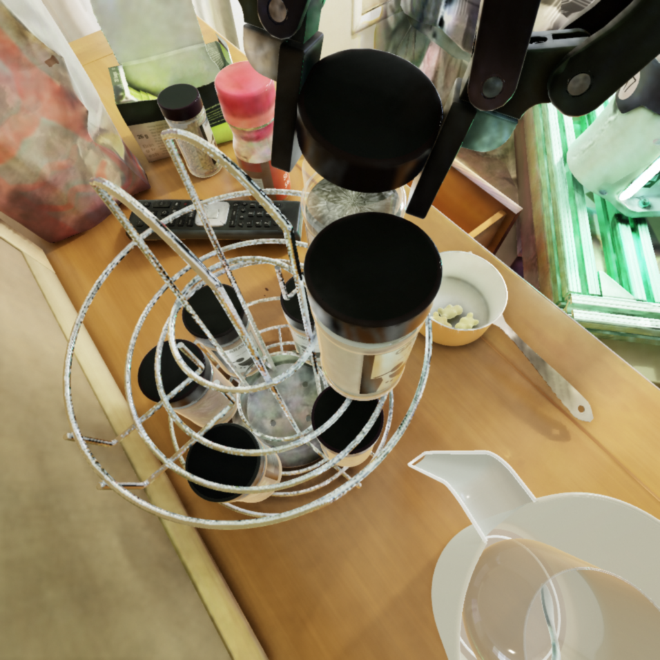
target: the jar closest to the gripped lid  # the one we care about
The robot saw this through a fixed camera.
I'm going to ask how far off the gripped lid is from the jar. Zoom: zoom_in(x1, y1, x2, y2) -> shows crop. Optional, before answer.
zoom_in(180, 60, 500, 380)
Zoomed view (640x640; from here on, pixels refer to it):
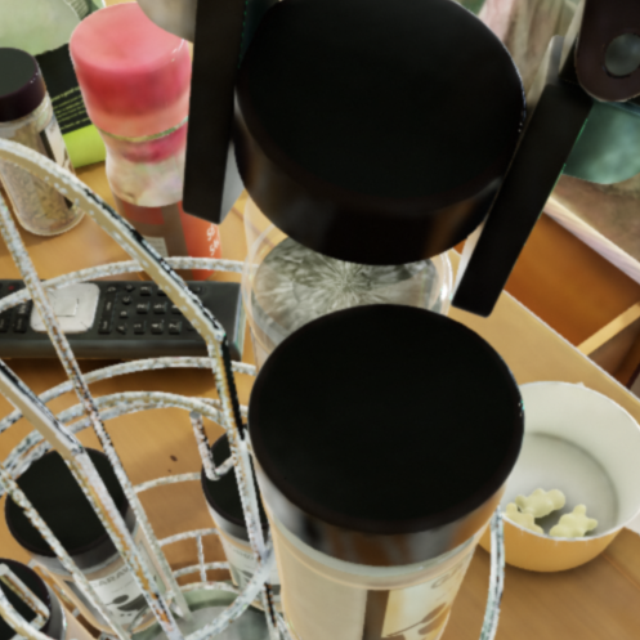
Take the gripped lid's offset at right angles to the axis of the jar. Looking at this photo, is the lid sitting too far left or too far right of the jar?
It's sitting too far right.
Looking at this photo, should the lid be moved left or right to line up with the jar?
It should be moved left.
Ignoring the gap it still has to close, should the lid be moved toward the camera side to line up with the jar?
No
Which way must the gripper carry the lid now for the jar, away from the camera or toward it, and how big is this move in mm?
Away from the camera, 4.3 mm.
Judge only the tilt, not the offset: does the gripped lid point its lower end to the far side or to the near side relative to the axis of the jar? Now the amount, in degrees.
far side, 8°
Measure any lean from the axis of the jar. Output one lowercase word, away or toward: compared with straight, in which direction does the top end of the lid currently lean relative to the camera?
toward
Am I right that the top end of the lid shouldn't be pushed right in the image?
Yes
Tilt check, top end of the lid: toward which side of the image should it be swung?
Left
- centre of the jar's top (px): x=346, y=270
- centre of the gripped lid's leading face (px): x=368, y=151
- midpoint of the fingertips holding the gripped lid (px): x=343, y=246
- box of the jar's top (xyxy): [241, 195, 454, 355]
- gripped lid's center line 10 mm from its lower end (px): x=380, y=100
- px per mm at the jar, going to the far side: 3.6
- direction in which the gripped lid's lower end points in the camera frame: [-0.09, 0.28, 0.96]
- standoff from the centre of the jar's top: 30.6 mm
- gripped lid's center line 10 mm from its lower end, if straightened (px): x=371, y=93
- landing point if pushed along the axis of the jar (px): x=361, y=286
